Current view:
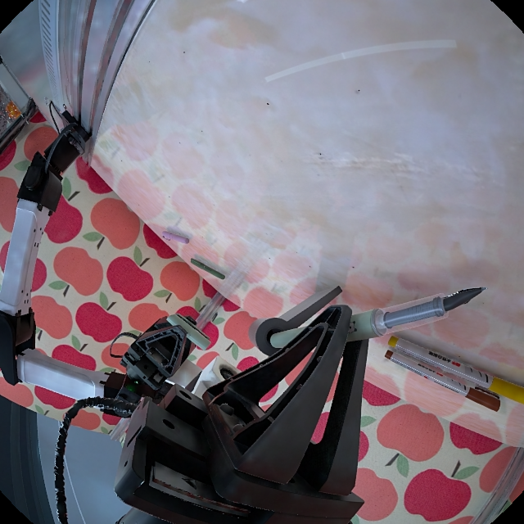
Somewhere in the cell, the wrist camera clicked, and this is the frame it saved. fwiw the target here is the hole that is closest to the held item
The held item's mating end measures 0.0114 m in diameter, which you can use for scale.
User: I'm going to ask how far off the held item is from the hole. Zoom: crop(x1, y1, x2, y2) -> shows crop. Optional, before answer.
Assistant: crop(230, 290, 330, 390)
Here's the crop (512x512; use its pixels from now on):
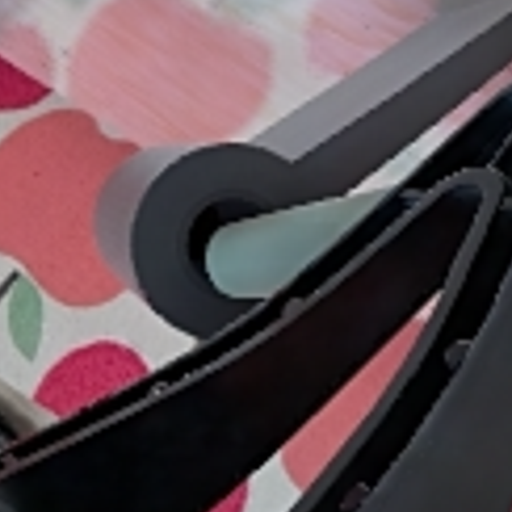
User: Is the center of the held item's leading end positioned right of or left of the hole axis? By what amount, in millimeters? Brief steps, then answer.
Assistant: Leading end at (233, 261), hole at (232, 244)
Gap along the axis ≈ 2.7 mm
Pushed straight in, it lands at (229, 259)
Its miss has a component of 3.2 px left
Scale that way ≈ 7.48 px/mm
Offset = 3.2 / 7.48 = 0.4 mm
Final answer: left, 0.4 mm
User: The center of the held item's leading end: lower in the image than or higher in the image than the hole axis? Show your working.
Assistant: Leading end at (233, 261), hole at (232, 244)
Gap along the axis ≈ 2.7 mm
Pushed straight in, it lands at (229, 259)
Its miss has a component of 15.2 px down in the image
Scale that way ≈ 7.48 px/mm
Offset = 15.2 / 7.48 = 2.0 mm
Final answer: lower
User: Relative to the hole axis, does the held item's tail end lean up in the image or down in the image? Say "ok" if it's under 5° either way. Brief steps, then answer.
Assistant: Leading end at (233, 261)
10 mm back along its center line: (277, 255)
If it were straight, that would be at (250, 268)
The difference has a component of 11.3 px up in the image
At about 8.05 px/mm, that's 11.3 / 8.05 = 1.4 mm
Its tail end leans asin(1.4 / 10) = 8° that way, so its leading end points down in the image
Final answer: up
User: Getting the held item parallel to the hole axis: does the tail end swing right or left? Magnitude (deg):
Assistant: left, 21°
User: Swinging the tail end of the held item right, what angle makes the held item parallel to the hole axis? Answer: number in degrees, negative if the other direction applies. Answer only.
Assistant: -21
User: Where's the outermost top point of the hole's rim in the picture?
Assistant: (232, 197)
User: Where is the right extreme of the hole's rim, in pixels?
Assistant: (278, 242)
